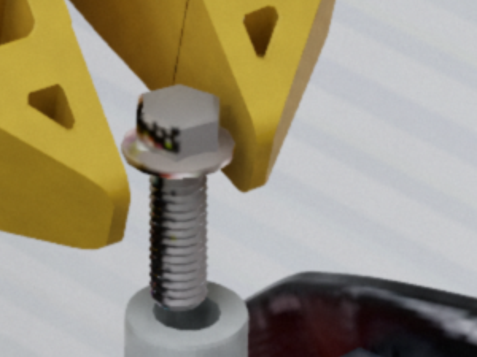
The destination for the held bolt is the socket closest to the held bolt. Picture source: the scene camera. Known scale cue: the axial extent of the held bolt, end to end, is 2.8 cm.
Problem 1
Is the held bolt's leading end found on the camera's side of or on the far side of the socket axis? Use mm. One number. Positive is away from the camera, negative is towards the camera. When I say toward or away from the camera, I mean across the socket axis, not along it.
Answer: -0.4

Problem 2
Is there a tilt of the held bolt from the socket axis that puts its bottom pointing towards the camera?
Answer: Yes

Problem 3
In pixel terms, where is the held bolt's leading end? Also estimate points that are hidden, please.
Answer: (178, 299)

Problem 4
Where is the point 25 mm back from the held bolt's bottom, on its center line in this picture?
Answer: (175, 122)

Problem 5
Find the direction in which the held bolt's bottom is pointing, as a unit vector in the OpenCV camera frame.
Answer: [0.00, 0.88, 0.48]

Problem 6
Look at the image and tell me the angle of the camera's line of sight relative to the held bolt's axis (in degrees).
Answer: 59°

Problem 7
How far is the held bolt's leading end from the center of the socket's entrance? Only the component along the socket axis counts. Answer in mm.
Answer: 2.0 mm

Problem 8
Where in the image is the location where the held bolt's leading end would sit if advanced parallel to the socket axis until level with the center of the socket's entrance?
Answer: (178, 313)

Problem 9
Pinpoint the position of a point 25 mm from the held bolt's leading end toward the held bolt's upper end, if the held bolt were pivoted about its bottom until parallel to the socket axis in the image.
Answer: (182, 126)

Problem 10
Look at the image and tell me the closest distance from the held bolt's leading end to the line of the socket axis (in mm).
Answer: 1.1 mm

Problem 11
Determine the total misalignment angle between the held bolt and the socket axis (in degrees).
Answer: 3°
